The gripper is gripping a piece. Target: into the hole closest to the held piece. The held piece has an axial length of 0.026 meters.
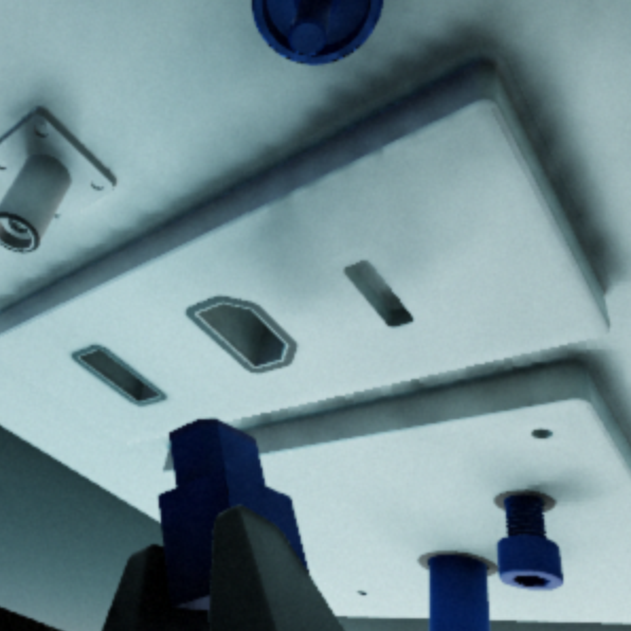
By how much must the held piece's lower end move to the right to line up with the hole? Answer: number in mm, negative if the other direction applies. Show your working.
Leading end at [216, 437], hole at [247, 335]
Gap along the axis ≈ 23.5 mm
Pushed straight in, it lands at [241, 329]
Its miss has a component of 6.4 px to the left
Scale that way ≈ 5.25 px/mm
Offset = 6.4 / 5.25 = 1.2 mm
So: 1.2

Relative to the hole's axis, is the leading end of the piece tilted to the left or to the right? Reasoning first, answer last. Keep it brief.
Leading end at [216, 437]
10 mm back along its center line: [227, 494]
If it were straight, that would be at [204, 492]
The difference has a component of 23.1 px to the right
At about 6.32 px/mm, that's 23.1 / 6.32 = 3.7 mm
Its rear end leans asin(3.7 / 10) = 22° that way, so its leading end points to the left
So: left

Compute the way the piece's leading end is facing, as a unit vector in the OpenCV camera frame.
[-0.15, -0.82, 0.55]

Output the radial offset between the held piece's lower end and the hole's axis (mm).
1.9
